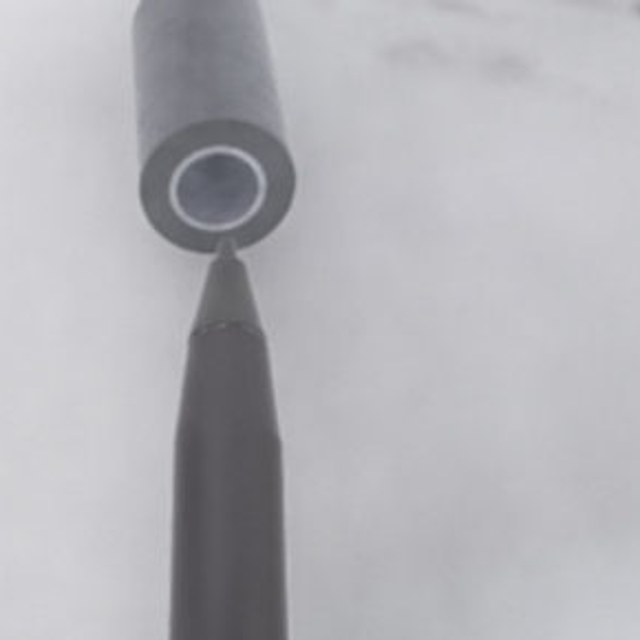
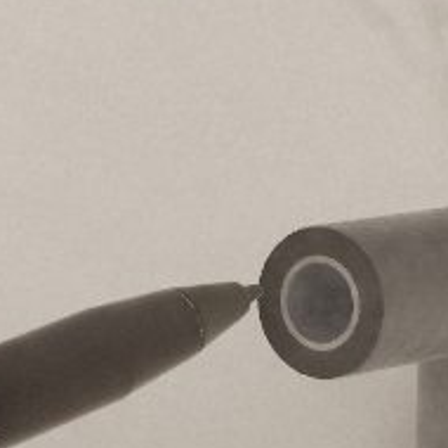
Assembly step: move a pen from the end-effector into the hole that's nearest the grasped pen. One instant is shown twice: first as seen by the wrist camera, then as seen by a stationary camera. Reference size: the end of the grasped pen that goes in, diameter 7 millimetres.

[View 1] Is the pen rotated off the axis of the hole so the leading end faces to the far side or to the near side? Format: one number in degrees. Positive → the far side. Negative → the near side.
-14

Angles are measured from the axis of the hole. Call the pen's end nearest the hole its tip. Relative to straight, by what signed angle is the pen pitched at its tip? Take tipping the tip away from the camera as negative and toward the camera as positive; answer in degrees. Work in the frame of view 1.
+14°

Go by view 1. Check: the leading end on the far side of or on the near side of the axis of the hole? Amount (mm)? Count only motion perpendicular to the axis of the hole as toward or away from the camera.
Near side, 3 mm

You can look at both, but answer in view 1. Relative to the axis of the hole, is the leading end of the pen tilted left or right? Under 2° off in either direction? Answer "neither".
Right

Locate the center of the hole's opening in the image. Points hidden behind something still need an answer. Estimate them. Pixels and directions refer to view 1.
[217, 189]

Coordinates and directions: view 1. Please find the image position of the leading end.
[226, 237]

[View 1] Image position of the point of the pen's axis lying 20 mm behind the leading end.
[227, 429]

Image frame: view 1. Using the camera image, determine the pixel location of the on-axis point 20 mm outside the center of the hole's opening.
[233, 320]

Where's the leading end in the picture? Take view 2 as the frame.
[261, 288]

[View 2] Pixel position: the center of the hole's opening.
[319, 303]

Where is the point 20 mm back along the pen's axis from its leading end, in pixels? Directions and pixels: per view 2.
[116, 349]

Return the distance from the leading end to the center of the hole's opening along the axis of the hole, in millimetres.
12 mm

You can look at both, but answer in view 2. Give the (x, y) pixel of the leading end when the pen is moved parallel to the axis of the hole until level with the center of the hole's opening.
[328, 277]

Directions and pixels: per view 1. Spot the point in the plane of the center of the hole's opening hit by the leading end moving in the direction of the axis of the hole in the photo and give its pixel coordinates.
[217, 164]

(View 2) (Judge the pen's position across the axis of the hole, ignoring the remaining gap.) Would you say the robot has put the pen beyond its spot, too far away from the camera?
No
